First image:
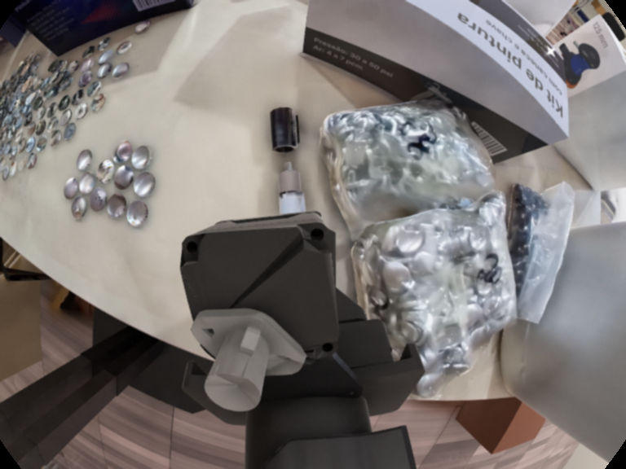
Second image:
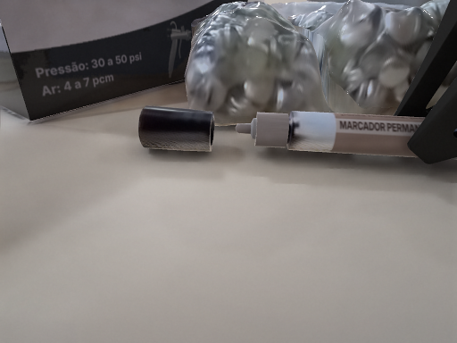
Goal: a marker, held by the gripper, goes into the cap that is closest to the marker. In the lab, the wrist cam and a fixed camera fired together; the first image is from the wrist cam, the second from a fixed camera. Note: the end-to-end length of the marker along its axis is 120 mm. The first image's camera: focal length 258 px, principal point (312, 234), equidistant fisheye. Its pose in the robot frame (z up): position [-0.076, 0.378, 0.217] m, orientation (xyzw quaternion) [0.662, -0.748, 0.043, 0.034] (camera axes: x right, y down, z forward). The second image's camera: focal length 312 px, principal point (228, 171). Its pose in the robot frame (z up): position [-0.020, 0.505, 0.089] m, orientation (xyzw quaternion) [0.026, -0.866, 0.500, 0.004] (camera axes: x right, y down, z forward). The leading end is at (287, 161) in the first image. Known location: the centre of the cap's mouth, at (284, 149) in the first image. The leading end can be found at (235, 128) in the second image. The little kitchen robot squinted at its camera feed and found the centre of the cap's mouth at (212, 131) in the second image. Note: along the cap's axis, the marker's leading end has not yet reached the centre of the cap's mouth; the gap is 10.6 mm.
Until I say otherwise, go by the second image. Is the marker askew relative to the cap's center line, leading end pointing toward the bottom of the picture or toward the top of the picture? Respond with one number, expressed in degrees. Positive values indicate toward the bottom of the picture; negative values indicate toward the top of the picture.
1

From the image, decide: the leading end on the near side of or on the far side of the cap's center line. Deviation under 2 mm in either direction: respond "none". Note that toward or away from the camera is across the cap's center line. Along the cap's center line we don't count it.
none

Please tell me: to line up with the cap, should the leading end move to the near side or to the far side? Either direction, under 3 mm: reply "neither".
neither

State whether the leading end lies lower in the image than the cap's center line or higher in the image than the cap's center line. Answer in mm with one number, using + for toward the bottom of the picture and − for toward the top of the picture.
-3
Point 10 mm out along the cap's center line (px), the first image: (285, 161)
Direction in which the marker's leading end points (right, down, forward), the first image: [-0.10, -1.00, 0.01]
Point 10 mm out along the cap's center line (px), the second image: (233, 133)
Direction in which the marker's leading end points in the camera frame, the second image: [-1.00, -0.06, 0.04]
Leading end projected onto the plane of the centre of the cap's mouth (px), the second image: (212, 126)
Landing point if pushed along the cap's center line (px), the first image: (287, 148)
